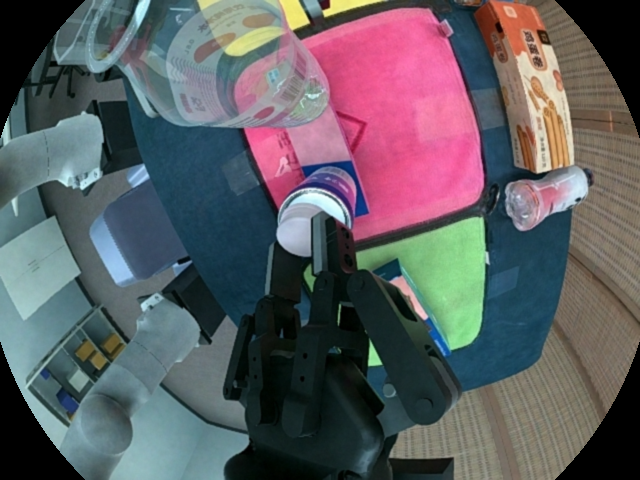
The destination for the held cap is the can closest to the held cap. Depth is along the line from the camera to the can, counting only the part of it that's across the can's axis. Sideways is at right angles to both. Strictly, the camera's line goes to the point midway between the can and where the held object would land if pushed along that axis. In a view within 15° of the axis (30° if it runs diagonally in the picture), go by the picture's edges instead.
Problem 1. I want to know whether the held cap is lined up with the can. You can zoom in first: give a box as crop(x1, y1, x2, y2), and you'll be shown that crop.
crop(260, 150, 390, 280)
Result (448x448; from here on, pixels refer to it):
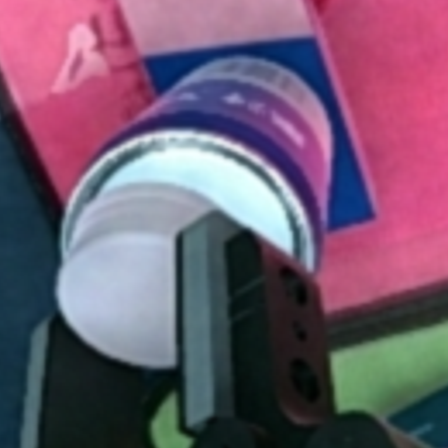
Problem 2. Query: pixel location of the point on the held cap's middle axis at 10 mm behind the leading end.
(150, 289)
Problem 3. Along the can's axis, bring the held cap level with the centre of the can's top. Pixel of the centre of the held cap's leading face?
(171, 231)
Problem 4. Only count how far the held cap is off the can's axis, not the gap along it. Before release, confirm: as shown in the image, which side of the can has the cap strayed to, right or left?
Left
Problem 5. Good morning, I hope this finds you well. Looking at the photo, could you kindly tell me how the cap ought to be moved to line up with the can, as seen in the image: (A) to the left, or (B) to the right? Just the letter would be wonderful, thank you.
B
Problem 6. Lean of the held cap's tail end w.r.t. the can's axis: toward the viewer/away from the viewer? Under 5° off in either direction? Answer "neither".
Away
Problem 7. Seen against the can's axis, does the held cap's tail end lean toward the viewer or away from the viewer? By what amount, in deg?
Away, 16°
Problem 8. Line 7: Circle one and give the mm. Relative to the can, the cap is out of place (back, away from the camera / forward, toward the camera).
Forward, toward the camera, 3 mm
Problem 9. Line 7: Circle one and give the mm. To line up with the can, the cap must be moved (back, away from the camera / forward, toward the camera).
Back, away from the camera, 3 mm
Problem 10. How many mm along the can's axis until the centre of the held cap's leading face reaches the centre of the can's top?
11 mm
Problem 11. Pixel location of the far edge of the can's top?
(140, 335)
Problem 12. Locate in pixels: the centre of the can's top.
(186, 253)
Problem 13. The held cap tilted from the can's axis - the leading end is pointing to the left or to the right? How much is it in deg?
Left, 11°
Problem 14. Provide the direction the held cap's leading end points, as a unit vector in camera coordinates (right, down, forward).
[0.11, -0.70, 0.70]
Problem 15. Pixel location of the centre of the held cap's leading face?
(159, 252)
